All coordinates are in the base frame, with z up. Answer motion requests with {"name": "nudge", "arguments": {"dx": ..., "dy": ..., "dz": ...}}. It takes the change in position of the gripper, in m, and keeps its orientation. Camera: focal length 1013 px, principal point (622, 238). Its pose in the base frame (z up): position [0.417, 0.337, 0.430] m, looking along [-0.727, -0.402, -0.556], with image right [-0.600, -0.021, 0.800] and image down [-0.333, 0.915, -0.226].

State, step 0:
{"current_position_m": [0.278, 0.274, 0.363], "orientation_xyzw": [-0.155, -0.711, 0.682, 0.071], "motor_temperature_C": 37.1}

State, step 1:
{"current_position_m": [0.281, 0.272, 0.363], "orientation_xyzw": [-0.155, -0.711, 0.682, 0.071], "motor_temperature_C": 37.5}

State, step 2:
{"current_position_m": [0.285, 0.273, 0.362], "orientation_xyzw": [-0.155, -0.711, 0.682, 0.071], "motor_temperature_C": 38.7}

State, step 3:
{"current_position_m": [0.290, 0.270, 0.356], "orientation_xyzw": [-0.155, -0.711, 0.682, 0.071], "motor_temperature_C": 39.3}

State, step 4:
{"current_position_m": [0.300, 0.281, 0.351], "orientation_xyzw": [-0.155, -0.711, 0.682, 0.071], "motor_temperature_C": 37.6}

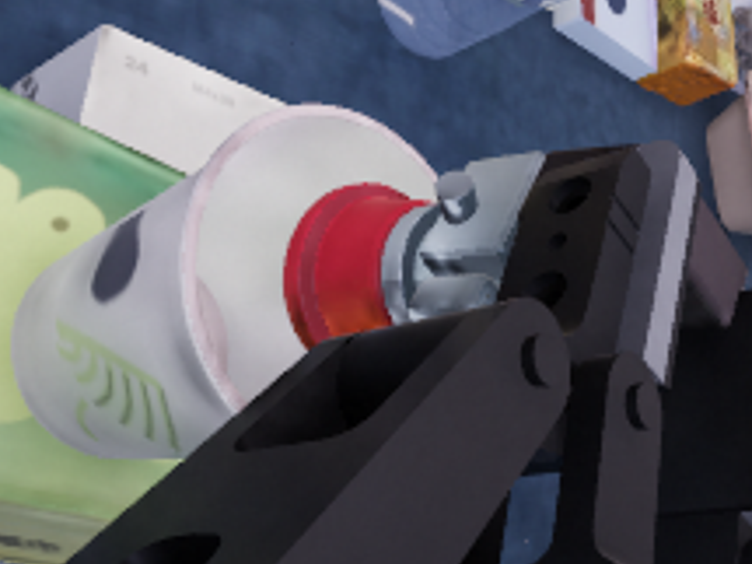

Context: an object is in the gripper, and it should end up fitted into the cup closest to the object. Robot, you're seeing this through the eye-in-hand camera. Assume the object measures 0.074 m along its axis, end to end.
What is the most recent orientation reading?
[-0.155, -0.711, 0.682, 0.071]

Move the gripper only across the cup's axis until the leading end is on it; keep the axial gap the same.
{"name": "nudge", "arguments": {"dx": -0.005, "dy": -0.003, "dz": 0.000}}

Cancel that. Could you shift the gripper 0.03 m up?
{"name": "nudge", "arguments": {"dx": 0.000, "dy": 0.000, "dz": 0.030}}
